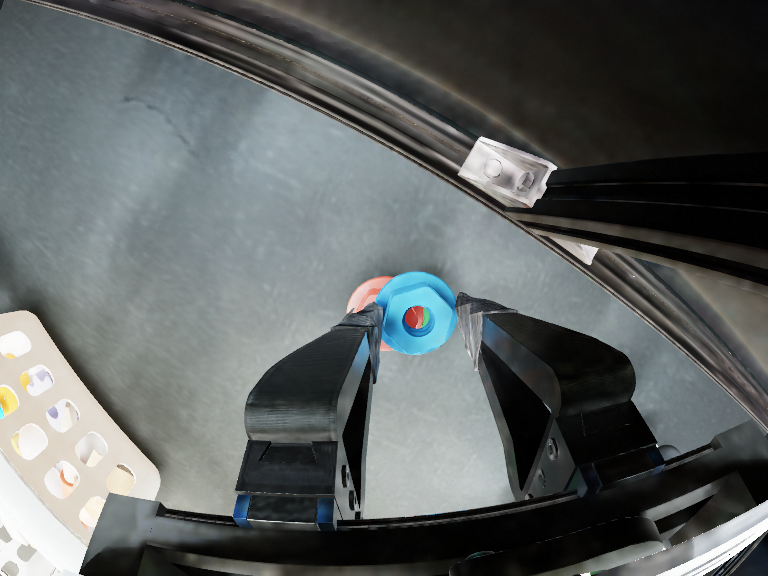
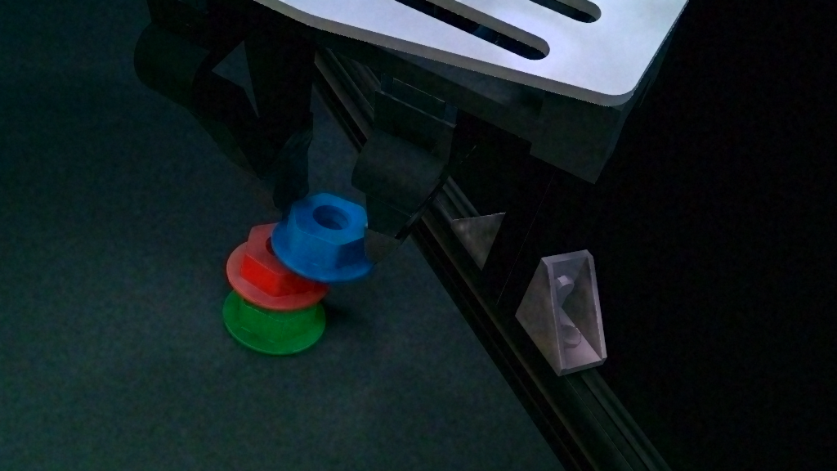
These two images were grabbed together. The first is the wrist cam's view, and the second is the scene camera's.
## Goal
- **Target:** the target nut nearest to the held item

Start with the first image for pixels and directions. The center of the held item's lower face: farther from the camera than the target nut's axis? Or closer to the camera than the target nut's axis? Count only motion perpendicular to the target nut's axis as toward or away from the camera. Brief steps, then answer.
The first image: leading end at (415, 313), target nut at (386, 322)
The second image: leading end at (324, 248), target nut at (284, 246)
Let g be the gap along the axis, d the offset away from the first image's camera, and s the offset to the right in the first image
s ≈ 12.4 mm
In the first image it looks -1.8 mm out along the axis: 0.31 g + 0.94 d - 0.12 s = -1.8
In the second image it looks 1.8 mm out along the axis: 0.74 g - 0.64 d - 0.19 s = 1.8
Solving: g = 4.1 mm, d = -1.7 mm
So: closer
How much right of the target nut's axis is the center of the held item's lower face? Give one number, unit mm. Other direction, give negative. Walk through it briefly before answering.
Leading end at (415, 313), target nut at (386, 322)
Gap along the axis ≈ 4.1 mm
Pushed straight on, it lands at (414, 310)
Its miss has a component of 30.0 px right
Scale that way ≈ 2.41 px/mm
Offset = 30.0 / 2.41 = 12.4 mm
So: 12.4
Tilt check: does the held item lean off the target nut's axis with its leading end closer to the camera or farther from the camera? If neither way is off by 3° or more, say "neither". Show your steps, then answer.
If it were straight, the held item would be seen about 18° from end-on
It's seen about 14° from end-on
Its rear end leans 18 - 14 = 4° closer to the camera, so its leading end points farther from the camera
So: farther
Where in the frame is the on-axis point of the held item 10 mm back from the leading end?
(418, 319)
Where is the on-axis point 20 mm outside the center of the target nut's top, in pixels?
(388, 338)
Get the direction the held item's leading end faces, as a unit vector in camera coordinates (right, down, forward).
[-0.01, -0.16, 0.99]
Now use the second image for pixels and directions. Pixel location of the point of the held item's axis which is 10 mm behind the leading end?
(330, 224)
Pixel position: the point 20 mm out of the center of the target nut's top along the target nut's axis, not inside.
(294, 199)
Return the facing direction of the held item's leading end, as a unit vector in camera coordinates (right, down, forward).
[-0.26, 0.78, 0.58]
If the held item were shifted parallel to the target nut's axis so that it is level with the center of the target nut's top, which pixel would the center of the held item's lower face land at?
(321, 258)
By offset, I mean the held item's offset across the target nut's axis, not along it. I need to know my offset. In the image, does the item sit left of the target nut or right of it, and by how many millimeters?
Right of it, 12.5 mm
